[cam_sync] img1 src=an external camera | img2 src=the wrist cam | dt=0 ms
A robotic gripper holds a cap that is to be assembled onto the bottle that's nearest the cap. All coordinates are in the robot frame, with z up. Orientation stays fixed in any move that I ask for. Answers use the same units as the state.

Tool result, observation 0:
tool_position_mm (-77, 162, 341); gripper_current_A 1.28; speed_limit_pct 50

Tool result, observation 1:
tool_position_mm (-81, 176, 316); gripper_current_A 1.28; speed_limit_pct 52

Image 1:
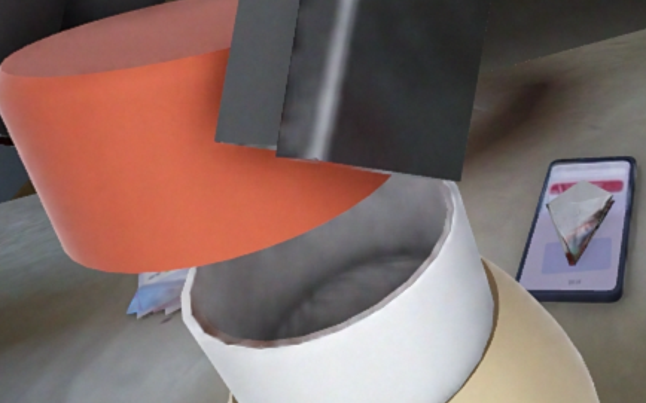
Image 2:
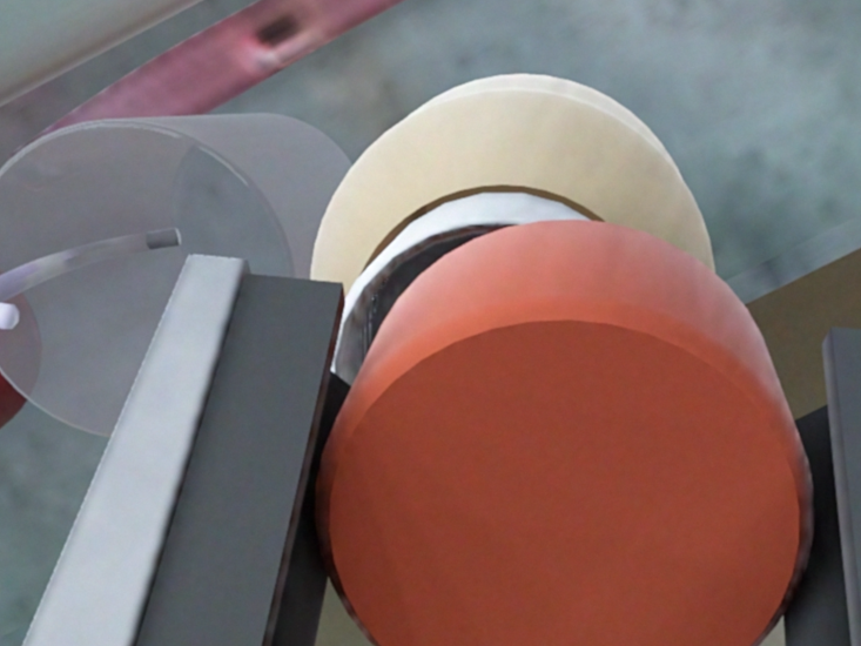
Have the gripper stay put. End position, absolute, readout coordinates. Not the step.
(-81, 176, 316)
